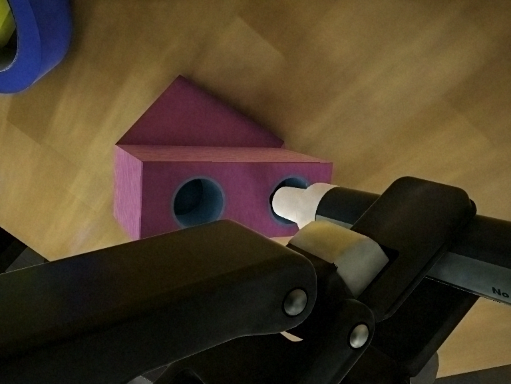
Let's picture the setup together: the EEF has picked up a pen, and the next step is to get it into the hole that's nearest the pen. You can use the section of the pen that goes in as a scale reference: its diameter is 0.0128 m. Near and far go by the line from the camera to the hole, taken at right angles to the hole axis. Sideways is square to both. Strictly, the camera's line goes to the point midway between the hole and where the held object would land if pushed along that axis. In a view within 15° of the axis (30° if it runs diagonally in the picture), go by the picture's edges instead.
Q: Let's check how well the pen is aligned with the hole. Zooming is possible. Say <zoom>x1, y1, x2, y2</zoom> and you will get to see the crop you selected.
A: <zoom>170, 80, 390, 300</zoom>
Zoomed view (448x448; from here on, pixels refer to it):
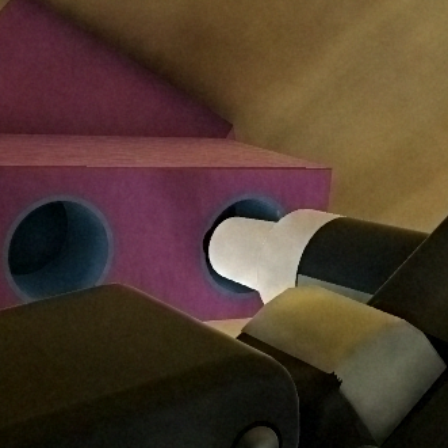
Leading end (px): x=210, y=241
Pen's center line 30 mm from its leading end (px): x=333, y=274
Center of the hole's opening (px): x=247, y=246
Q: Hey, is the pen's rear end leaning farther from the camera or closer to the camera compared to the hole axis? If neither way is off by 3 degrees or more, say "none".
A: Farther
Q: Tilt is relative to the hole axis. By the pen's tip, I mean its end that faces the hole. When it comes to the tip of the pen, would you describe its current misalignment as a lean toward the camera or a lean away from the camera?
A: Toward
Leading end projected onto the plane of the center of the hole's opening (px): x=193, y=232
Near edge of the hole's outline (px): x=210, y=229
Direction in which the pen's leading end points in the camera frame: [-0.60, -0.16, 0.79]
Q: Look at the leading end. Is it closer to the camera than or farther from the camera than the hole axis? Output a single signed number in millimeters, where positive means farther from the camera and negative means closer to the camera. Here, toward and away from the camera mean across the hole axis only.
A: -12
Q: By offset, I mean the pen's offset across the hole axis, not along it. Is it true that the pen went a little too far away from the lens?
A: No
